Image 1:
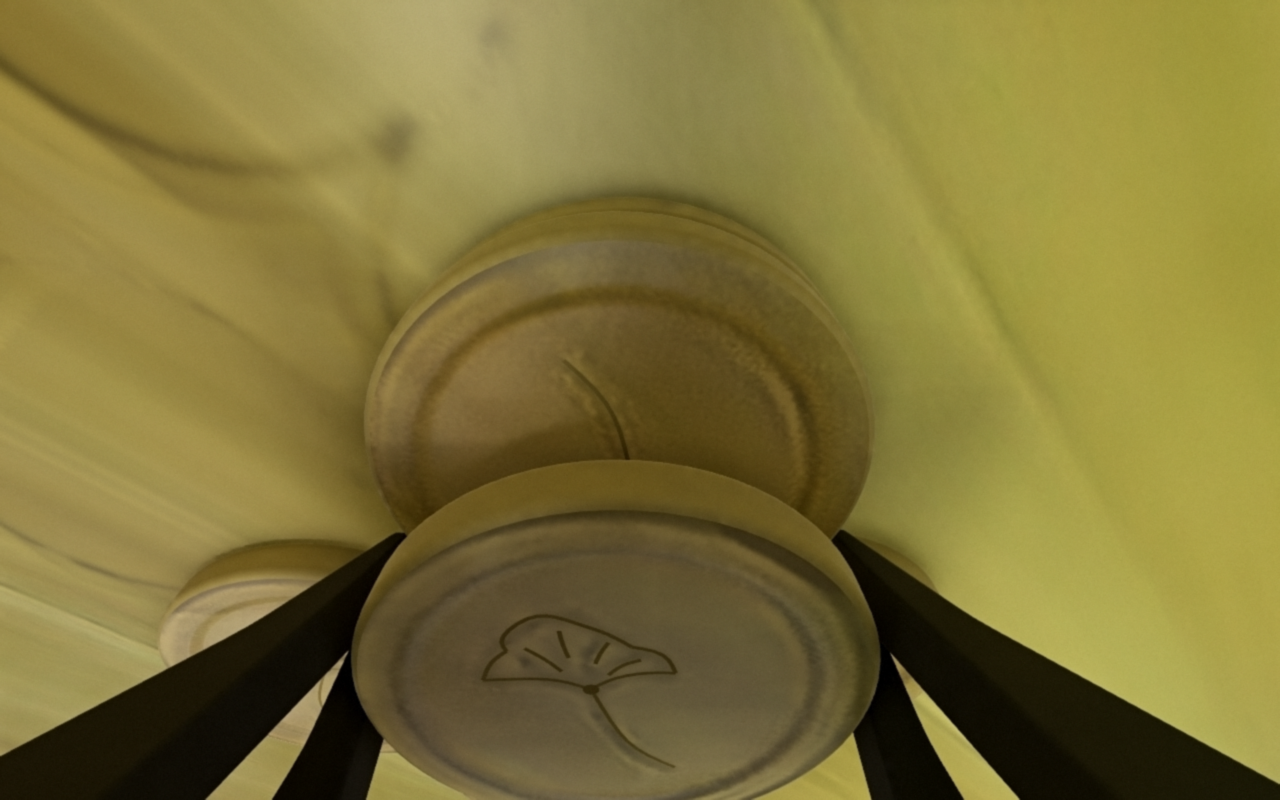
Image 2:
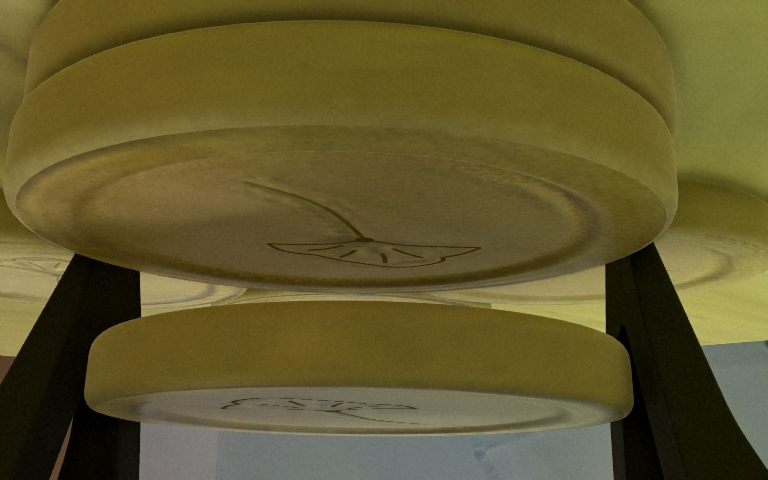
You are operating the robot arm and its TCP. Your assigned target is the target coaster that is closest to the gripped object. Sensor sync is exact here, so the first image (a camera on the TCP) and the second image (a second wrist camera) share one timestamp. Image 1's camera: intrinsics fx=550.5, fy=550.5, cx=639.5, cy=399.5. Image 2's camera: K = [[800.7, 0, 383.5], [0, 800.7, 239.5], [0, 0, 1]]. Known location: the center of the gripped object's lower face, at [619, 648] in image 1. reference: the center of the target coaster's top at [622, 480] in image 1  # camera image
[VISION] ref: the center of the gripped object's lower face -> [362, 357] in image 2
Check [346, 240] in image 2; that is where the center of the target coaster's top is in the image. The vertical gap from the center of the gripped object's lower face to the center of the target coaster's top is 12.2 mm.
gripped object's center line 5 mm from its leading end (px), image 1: [618, 676]
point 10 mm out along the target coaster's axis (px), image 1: [621, 528]
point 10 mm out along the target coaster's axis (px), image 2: [345, 318]
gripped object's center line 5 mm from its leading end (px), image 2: [361, 390]
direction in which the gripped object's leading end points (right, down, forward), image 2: [0.01, -0.95, 0.30]
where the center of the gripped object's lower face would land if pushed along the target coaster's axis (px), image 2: [363, 280]
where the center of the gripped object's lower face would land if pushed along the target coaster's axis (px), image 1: [620, 586]
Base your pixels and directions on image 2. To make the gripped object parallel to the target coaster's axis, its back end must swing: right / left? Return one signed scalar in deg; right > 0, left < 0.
0.3
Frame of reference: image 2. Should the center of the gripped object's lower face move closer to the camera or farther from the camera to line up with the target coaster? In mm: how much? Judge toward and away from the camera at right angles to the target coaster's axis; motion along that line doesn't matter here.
26.1 mm closer
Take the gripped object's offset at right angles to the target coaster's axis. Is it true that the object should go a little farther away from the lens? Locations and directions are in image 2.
No
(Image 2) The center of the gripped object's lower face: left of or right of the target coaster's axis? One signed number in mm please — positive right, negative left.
2.4
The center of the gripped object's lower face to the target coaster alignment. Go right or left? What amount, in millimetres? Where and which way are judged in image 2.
2.4 mm left
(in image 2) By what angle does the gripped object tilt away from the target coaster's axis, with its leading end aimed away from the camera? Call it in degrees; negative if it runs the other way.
3.8
